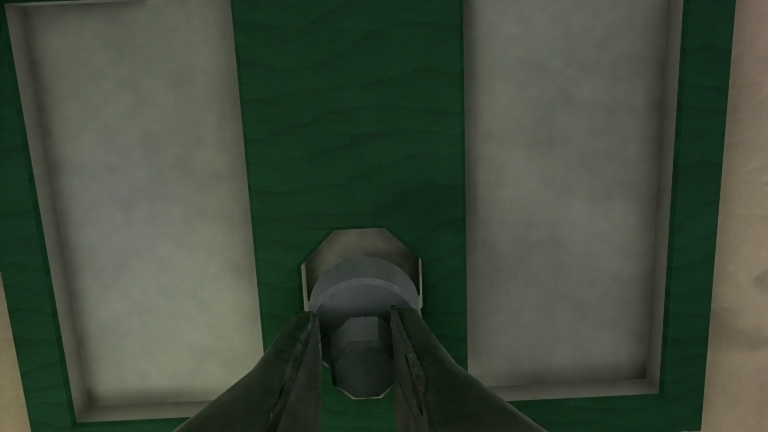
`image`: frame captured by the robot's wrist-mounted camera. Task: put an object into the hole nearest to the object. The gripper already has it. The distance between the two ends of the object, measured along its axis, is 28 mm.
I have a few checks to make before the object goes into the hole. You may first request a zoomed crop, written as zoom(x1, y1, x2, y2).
zoom(250, 150, 520, 420)
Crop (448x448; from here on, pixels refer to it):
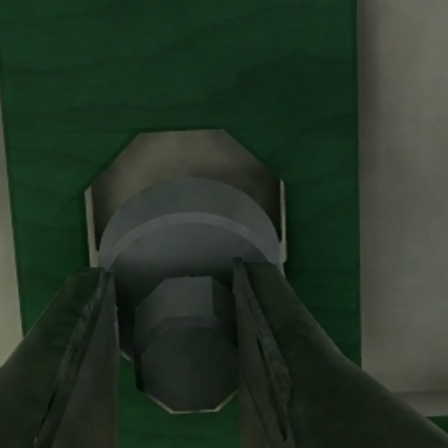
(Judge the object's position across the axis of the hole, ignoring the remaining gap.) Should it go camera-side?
Yes.
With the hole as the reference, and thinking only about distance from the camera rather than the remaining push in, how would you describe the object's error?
Further from the camera than the target
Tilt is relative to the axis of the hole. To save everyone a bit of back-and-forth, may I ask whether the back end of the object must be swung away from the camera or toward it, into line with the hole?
Toward
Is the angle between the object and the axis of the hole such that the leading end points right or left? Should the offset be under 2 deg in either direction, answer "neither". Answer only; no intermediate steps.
neither
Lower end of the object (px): [189, 255]
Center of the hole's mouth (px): [186, 228]
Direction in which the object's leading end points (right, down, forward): [-0.04, -0.37, 0.93]
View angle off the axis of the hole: 20 deg
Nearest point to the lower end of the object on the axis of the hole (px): [186, 235]
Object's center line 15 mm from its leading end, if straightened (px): [189, 298]
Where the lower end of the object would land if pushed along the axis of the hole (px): [189, 248]
